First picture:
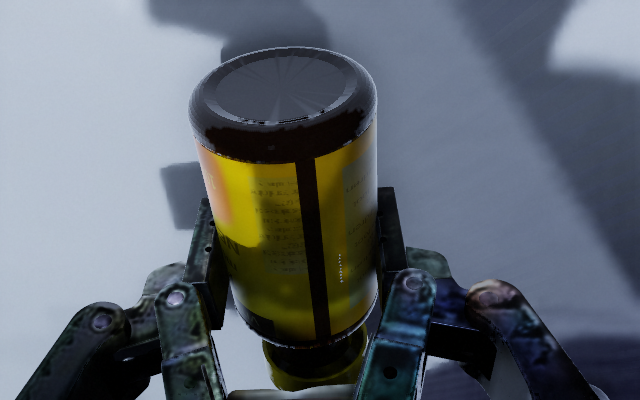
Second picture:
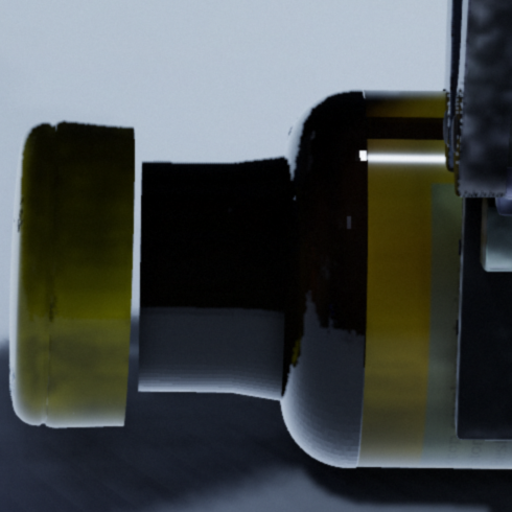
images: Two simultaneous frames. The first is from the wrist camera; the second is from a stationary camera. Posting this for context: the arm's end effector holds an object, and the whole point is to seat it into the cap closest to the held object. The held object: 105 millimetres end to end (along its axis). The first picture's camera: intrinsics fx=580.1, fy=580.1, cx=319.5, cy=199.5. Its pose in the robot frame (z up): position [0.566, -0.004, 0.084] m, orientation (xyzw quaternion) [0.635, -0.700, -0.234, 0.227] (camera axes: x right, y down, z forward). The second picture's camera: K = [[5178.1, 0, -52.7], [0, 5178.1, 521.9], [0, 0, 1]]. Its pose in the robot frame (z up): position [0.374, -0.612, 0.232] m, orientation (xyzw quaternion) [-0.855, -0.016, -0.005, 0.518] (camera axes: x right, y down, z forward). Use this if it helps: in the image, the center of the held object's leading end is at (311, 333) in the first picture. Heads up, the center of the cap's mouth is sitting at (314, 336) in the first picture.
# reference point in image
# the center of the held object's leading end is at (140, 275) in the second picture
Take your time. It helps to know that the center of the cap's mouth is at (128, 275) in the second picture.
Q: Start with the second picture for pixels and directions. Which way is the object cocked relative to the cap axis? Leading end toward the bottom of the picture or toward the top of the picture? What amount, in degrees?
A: Down, 1.1°
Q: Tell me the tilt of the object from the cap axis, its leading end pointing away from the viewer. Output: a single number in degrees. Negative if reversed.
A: 1.7
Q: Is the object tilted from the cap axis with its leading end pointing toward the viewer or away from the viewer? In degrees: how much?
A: Away, 1.7°
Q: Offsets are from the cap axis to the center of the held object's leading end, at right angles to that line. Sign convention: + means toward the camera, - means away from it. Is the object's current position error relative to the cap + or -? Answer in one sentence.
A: The error is -.
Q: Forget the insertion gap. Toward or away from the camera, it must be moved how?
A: Toward the camera
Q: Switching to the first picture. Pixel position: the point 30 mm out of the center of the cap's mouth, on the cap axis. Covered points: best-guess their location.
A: (306, 280)
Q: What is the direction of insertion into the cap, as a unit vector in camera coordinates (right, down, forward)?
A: [0.09, 0.78, 0.61]
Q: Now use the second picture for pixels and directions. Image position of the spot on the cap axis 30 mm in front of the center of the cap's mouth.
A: (354, 283)
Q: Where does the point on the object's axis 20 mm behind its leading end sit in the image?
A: (291, 277)
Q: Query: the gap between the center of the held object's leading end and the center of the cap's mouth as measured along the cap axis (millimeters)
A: 1.6 mm
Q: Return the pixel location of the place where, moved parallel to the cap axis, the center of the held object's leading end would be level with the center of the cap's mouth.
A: (127, 275)
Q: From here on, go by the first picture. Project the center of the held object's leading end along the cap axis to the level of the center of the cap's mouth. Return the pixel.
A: (312, 336)
